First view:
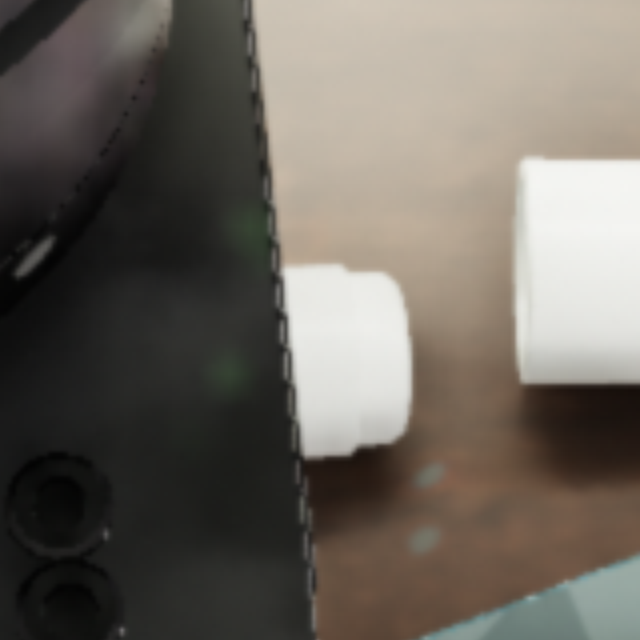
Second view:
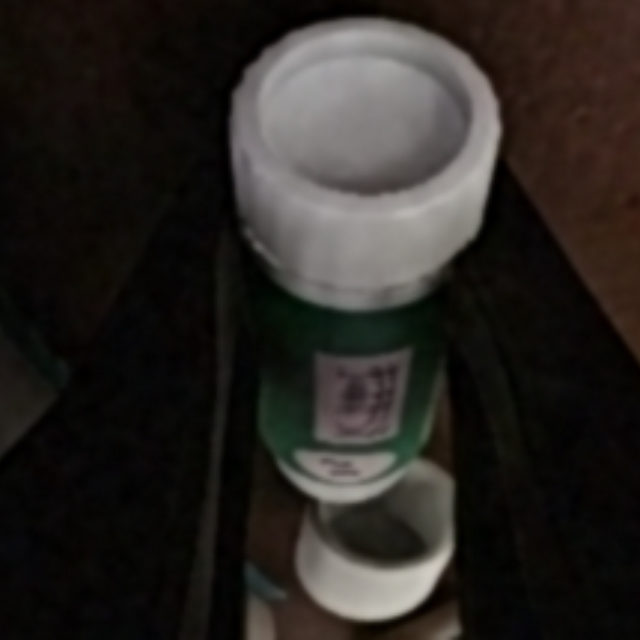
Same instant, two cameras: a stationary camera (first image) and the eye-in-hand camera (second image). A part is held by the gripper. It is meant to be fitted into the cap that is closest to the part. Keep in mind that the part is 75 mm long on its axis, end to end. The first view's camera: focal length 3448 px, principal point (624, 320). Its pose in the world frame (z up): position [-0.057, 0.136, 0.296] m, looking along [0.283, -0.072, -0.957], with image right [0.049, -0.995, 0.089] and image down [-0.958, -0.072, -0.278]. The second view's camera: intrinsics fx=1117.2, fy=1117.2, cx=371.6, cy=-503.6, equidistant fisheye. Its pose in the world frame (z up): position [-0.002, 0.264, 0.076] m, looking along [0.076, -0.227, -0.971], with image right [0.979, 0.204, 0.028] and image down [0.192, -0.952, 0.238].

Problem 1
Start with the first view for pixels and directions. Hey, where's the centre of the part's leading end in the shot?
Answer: (395, 357)
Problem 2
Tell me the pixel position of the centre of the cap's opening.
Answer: (521, 271)
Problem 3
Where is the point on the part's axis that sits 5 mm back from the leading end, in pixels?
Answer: (338, 360)
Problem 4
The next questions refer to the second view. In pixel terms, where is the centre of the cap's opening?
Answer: (387, 507)
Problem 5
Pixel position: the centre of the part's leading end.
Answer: (342, 450)
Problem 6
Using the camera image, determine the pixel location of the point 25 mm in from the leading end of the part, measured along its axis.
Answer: (347, 377)
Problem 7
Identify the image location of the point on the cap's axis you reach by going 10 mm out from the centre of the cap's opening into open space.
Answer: (398, 476)
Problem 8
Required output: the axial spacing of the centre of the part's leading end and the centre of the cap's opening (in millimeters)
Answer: 11
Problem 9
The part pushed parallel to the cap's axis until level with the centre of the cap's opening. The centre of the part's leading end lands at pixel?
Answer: (332, 485)
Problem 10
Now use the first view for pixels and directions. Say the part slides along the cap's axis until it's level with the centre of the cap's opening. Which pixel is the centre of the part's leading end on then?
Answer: (520, 356)
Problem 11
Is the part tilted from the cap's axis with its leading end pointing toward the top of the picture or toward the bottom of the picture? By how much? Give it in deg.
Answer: 3 deg up
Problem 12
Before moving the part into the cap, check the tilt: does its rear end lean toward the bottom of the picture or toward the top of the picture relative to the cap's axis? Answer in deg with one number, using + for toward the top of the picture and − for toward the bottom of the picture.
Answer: -3
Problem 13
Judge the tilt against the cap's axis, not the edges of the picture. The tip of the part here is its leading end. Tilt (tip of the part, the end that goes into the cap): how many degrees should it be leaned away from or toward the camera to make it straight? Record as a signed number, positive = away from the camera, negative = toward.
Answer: -10°
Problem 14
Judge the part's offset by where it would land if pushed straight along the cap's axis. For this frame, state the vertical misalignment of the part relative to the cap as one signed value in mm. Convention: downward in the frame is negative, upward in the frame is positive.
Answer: -7 mm
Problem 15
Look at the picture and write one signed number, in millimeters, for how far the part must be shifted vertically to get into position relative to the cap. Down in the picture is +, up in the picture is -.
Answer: -7 mm
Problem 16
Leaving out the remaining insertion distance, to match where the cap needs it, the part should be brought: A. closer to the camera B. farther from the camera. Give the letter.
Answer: A
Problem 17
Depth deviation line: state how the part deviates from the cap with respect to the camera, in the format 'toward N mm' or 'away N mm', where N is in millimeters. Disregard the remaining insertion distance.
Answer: away 1 mm
